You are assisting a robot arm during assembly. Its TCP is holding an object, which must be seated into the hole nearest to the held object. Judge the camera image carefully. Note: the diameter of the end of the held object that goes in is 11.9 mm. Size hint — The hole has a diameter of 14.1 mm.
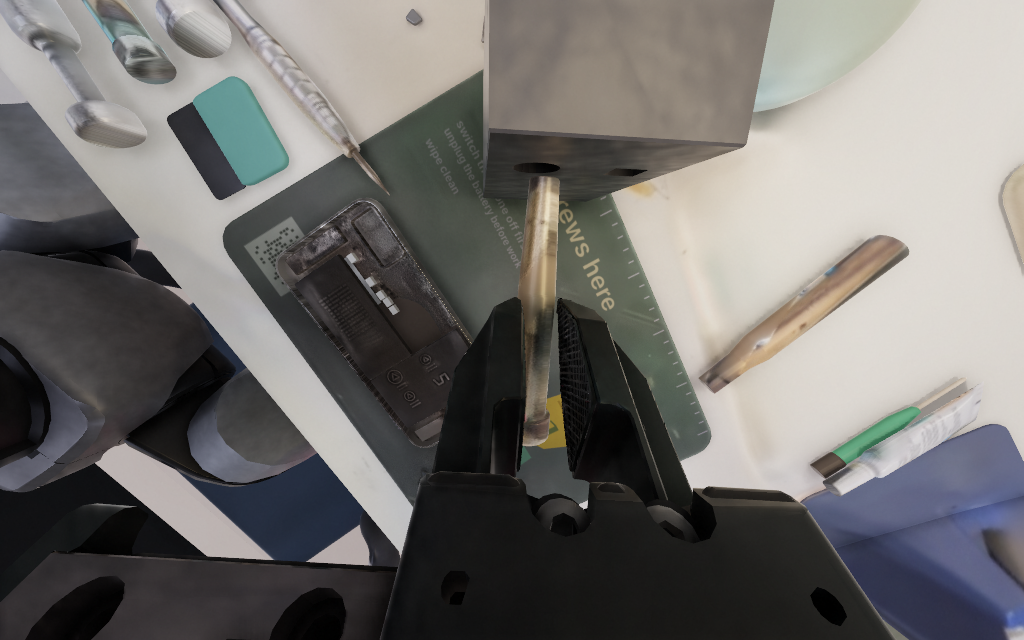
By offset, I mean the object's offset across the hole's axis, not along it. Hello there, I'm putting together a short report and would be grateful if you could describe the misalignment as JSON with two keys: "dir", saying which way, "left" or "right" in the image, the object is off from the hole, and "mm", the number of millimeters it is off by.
{"dir": "right", "mm": 2.7}
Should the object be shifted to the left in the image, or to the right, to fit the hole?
It should be shifted to the left.
